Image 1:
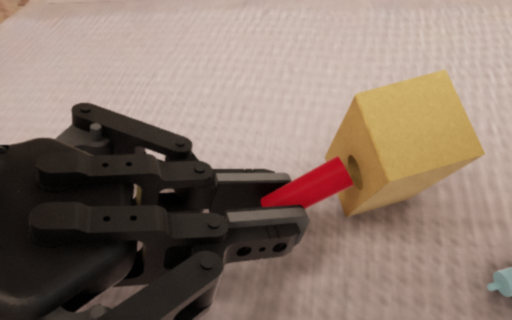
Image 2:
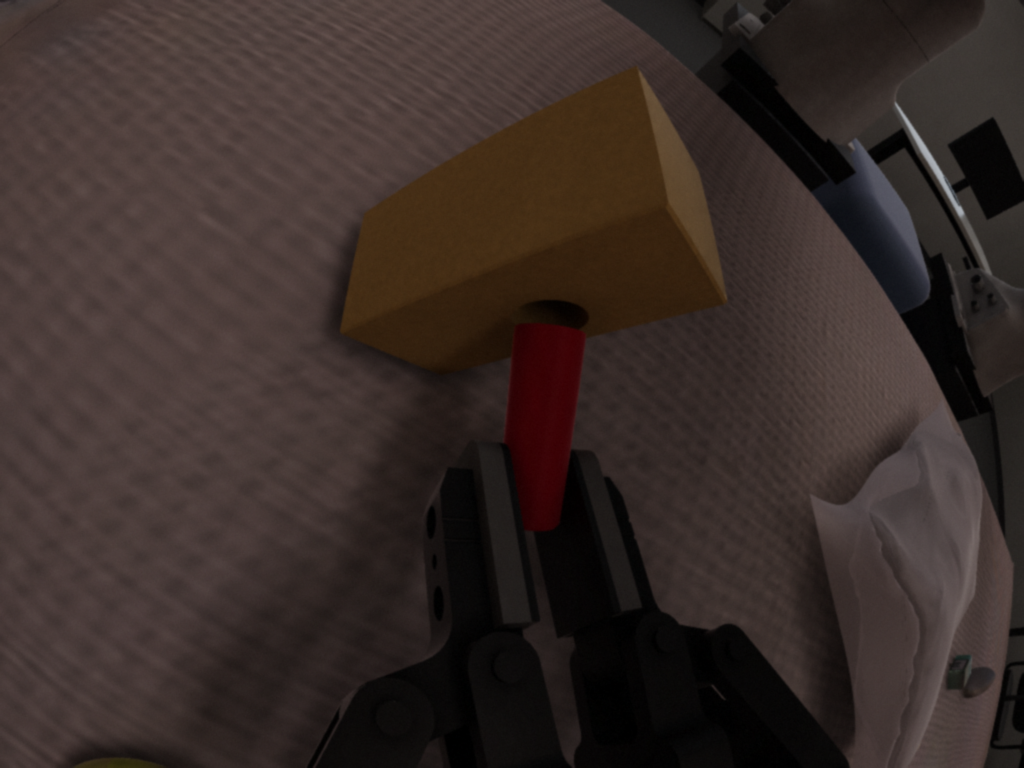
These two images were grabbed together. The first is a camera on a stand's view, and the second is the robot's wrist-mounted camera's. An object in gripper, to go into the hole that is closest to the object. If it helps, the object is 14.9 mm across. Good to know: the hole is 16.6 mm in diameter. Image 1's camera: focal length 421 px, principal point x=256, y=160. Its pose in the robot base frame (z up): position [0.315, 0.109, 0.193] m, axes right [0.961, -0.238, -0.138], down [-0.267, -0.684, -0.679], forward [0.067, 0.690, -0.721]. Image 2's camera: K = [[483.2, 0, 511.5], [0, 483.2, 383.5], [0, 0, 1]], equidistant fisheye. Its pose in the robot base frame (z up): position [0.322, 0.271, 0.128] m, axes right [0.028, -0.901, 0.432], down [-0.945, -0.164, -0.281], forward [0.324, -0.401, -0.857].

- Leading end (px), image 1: x=345, y=170
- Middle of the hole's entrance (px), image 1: x=355, y=172
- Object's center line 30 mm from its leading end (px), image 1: x=286, y=201
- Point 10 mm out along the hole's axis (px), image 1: x=333, y=178
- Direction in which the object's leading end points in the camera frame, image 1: [0.87, -0.47, -0.12]
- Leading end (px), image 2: x=550, y=330
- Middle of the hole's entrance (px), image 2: x=550, y=318
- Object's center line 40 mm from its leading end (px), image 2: x=527, y=522
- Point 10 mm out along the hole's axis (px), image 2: x=550, y=361
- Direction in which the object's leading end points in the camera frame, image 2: [0.12, -0.99, 0.05]
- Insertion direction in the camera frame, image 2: [0.03, -0.95, 0.32]
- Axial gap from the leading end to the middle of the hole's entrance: 4 mm
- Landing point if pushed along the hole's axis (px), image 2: x=550, y=313
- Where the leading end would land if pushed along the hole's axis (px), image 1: x=354, y=168

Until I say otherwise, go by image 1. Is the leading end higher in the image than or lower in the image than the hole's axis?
Higher

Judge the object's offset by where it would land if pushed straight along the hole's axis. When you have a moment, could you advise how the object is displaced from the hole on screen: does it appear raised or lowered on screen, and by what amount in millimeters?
Raised, 2 mm

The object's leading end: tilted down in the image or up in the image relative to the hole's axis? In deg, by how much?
Up, 12°

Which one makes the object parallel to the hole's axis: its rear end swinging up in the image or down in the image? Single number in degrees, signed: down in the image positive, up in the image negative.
-12

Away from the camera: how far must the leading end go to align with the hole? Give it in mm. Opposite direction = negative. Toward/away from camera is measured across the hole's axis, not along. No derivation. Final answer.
1

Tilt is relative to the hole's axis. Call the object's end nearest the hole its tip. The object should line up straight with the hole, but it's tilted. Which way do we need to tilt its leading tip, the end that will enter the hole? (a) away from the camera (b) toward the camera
a
